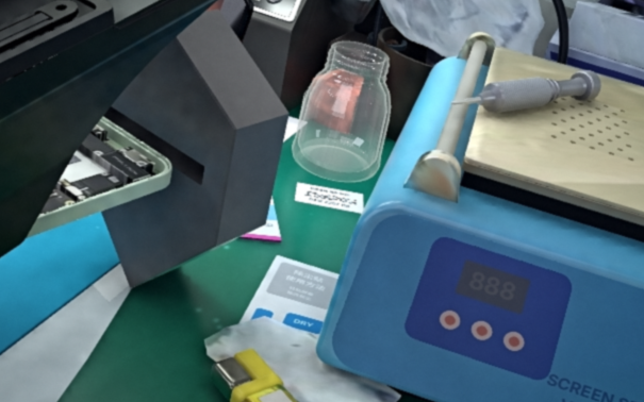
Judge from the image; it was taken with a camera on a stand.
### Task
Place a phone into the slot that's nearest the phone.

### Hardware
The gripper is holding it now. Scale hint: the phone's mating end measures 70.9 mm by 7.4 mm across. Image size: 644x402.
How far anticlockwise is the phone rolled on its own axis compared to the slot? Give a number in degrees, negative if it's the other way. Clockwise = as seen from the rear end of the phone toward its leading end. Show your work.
Across its leading end, its midline runs from (127, 146) to (128, 132)
Matched to the slot, that would run from (127, 147) to (128, 132)
So it's rolled about 1° clockwise
Answer: -1
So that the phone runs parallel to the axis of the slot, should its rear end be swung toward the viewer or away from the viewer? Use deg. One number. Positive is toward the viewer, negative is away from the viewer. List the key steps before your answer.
If it were straight, the phone would be seen about 54° from end-on
It's seen about 53° from end-on
Its rear end leans 54 - 53 = 1° toward the viewer, so its leading end points away from the viewer
Answer: -1
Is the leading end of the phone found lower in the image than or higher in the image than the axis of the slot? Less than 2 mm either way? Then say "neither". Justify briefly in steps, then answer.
Leading end at (127, 139), slot at (147, 140)
Gap along the axis ≈ 10.2 mm
Pushed straight in, it lands at (146, 134)
Its miss has a component of 5.5 px toward the top of the picture
Scale that way ≈ 2.24 px/mm
Offset = 5.5 / 2.24 = 2.5 mm
Answer: Higher
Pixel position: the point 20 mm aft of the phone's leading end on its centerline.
(90, 150)
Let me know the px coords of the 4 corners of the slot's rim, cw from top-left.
(97, 97), (204, 166), (201, 185), (95, 116)
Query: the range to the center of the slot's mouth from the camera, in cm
37.5 cm
